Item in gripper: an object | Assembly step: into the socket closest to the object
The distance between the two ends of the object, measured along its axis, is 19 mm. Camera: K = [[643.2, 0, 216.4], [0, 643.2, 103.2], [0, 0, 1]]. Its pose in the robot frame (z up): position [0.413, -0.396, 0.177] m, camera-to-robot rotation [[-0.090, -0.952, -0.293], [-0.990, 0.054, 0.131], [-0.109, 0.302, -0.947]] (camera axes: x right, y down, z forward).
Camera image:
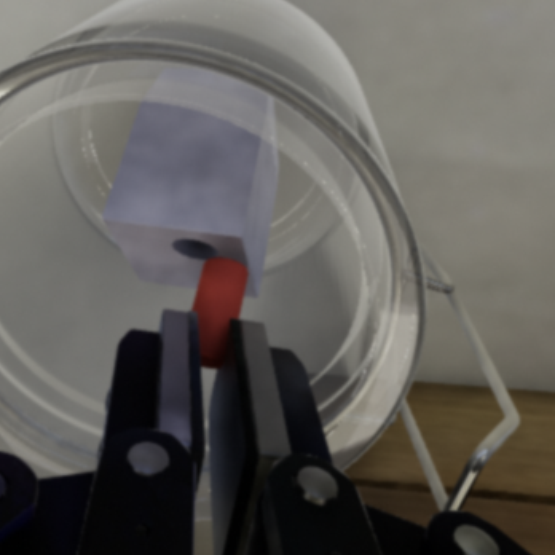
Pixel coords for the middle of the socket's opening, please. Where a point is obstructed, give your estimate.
[195, 249]
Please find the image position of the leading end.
[226, 265]
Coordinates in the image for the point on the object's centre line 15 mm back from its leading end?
[211, 339]
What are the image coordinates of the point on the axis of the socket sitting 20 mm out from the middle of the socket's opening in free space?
[172, 346]
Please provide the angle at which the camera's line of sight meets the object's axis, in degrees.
69 deg
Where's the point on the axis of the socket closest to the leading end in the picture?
[192, 261]
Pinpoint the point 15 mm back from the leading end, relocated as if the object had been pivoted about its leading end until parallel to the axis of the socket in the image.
[211, 339]
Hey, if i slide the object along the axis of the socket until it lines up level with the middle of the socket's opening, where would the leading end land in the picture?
[229, 254]
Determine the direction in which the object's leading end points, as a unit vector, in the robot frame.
[0.57, -0.17, -0.80]
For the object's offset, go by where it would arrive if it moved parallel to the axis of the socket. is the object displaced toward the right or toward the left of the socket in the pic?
toward the right
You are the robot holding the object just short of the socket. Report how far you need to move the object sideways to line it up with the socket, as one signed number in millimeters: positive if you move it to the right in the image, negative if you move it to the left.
-7.0 mm
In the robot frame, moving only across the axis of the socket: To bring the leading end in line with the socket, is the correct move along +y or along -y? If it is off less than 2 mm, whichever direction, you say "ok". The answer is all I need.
+y
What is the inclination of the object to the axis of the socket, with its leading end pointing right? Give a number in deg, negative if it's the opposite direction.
0
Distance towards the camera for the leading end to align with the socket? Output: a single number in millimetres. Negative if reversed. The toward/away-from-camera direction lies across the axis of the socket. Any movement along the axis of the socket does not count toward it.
-1.8
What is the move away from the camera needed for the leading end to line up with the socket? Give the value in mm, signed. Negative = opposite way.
1.8
